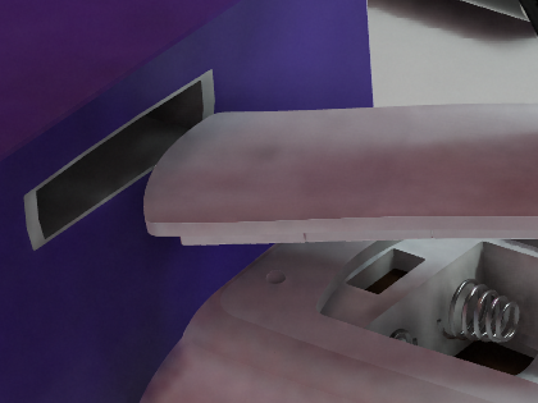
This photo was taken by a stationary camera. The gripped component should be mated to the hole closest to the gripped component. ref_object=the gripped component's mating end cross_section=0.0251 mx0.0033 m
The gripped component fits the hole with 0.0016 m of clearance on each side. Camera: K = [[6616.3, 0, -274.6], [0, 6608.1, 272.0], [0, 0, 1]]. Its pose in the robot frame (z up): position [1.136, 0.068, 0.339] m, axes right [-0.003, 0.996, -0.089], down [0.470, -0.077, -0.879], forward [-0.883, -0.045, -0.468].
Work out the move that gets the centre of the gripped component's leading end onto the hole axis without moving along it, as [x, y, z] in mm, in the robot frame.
[-0.3, 0.3, 0.4]
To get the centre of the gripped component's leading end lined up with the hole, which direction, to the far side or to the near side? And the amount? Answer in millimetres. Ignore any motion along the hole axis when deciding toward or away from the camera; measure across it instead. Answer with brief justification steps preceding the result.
Leading end at (157, 175), hole at (121, 158)
Gap along the axis ≈ 5.1 mm
Pushed straight in, it lands at (119, 163)
Its miss has a component of 0.7 px to the near side
Scale that way ≈ 5.42 px/mm
Offset = 0.7 / 5.42 = 0.1 mm
So: 0.1 mm to the far side
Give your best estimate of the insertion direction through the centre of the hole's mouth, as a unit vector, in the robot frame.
[-0.65, -0.76, 0.00]
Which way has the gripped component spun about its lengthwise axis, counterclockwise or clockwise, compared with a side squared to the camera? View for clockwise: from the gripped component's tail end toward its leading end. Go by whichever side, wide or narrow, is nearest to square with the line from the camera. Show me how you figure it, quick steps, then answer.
Across its leading end, its midline runs from (155, 164) to (159, 185)
Square to the camera, that would run from (157, 163) to (157, 187)
So it's rolled about 27° counterclockwise
So: Counterclockwise
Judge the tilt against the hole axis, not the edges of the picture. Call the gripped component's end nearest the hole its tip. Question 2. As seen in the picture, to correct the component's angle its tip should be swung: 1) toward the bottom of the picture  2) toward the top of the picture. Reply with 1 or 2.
2
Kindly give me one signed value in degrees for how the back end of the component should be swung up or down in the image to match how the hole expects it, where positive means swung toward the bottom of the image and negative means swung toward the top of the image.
+17°
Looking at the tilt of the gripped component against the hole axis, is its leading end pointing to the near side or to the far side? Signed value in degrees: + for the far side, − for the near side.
-14
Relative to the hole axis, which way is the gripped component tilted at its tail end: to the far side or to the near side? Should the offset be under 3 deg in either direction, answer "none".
Far side
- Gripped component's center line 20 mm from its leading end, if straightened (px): (311, 222)
